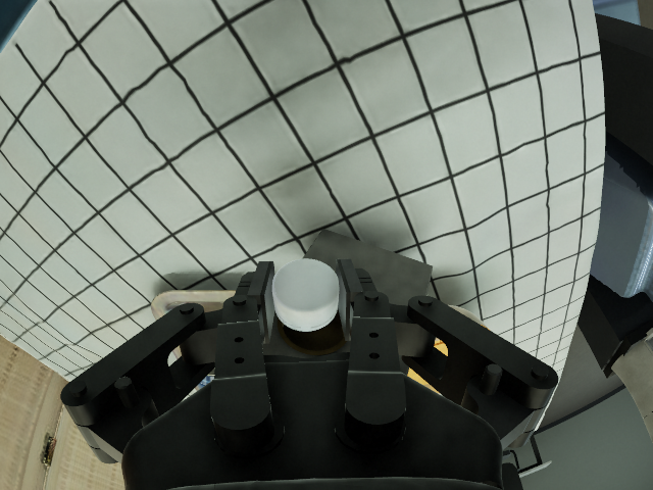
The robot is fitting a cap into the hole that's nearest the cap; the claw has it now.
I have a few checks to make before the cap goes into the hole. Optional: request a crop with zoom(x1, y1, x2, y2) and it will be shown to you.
zoom(230, 240, 390, 400)
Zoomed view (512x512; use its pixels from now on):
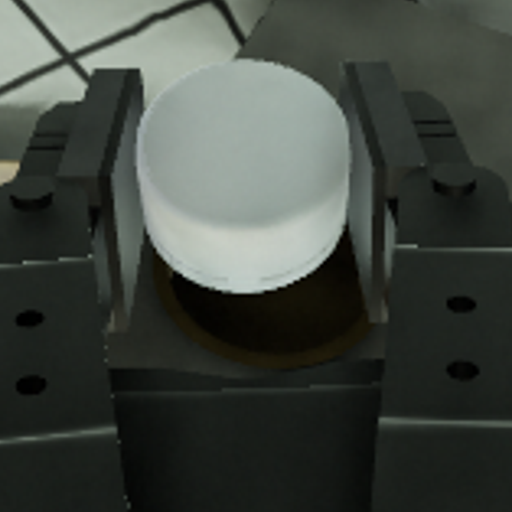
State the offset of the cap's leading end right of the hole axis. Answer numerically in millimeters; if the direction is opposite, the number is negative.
-5.4
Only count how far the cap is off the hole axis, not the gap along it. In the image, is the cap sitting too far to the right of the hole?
No
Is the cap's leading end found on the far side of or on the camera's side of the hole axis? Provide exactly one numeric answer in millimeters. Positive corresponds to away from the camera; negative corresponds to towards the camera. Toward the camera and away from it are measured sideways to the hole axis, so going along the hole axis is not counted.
1.3
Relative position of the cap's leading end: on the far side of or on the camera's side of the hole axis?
Far side
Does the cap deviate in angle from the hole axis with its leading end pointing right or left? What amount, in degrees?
Right, 5 degrees
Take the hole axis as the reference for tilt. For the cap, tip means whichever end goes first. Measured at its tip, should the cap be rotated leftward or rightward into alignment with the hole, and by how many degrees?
Leftward, 5°
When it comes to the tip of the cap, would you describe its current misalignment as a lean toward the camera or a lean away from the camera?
Away
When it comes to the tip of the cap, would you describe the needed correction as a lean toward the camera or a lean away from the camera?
Toward
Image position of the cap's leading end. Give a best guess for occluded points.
[245, 204]
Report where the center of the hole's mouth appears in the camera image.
[271, 266]
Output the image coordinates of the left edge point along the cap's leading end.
[145, 194]
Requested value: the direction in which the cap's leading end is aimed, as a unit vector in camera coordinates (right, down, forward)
[-0.03, 0.69, 0.73]
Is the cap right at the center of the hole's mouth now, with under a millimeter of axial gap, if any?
No
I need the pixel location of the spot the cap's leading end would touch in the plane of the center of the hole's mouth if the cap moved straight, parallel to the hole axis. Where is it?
[239, 255]
